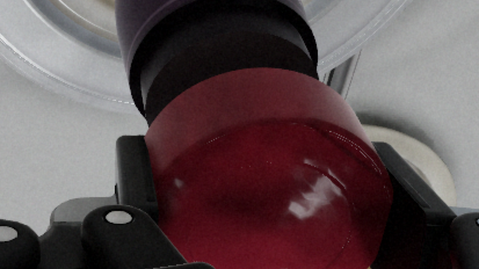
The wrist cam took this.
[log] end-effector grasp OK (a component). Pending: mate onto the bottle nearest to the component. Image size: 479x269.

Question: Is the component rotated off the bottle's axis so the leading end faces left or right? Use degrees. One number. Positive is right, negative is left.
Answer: 0
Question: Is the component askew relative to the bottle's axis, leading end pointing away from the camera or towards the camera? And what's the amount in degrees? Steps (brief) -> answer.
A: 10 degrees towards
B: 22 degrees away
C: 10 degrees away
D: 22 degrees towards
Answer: Leading end at (250,166)
20 mm back along its center line: (268,226)
If it were straight, that would be at (272,237)
The difference has a component of 11.0 px towards the camera
At about 3.2 px/mm, that's 11.0 / 3.2 = 3.4 mm
Its rear end leans asin(3.4 / 20) = 10° that way, so its leading end points away from the camera
So: C
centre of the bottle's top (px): (232,103)
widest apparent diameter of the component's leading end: 229 px
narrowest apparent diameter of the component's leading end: 182 px
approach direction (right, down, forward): [-0.07, -0.63, 0.77]
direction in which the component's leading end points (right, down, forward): [-0.01, -0.50, 0.87]
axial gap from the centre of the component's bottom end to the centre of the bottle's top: 20.9 mm
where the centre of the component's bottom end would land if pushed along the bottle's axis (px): (231,104)
